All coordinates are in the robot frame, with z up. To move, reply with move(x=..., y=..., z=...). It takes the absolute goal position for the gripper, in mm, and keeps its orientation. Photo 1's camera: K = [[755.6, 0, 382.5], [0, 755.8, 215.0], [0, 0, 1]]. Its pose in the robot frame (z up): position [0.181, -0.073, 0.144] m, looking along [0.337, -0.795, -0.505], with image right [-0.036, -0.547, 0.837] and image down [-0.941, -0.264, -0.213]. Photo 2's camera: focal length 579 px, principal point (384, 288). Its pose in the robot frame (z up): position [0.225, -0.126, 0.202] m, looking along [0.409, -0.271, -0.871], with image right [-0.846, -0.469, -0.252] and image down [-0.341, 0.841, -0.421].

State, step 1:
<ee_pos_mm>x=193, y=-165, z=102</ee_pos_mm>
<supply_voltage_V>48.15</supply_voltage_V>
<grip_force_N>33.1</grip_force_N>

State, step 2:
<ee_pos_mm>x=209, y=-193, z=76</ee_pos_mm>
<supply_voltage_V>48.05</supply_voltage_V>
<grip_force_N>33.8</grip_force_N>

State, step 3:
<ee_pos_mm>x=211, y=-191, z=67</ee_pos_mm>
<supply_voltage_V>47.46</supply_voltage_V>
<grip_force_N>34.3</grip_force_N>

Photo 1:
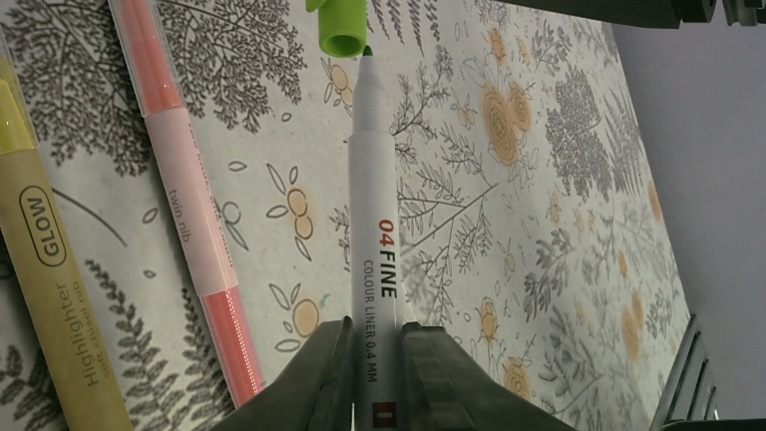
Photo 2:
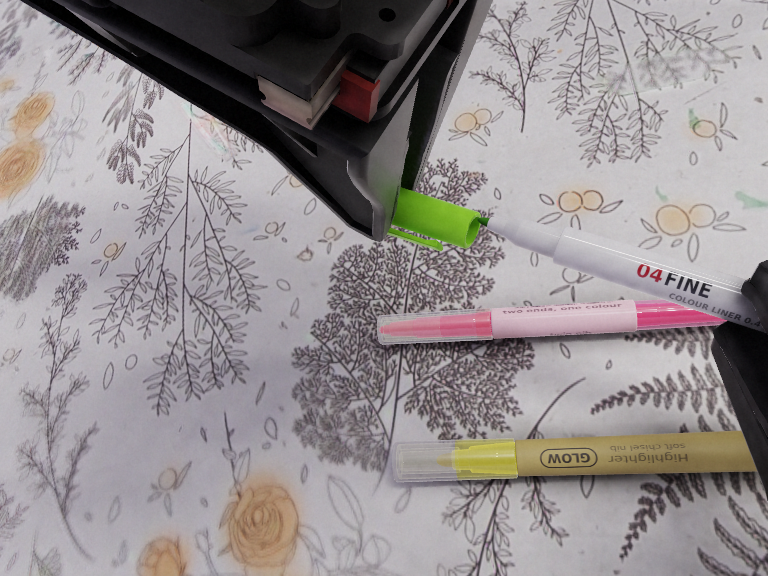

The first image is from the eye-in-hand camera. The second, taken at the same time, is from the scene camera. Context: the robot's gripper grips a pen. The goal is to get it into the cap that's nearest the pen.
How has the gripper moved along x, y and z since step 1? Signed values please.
x=18, y=-26, z=-35
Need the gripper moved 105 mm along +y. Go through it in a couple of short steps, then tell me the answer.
Now at x=211, y=-191, z=67
Move by x=0, y=105, z=0
x: 211 + 0 = 211
y: -191 + 105 = -86
z: 67 + 0 = 67
Final answer: move(x=211, y=-86, z=67)
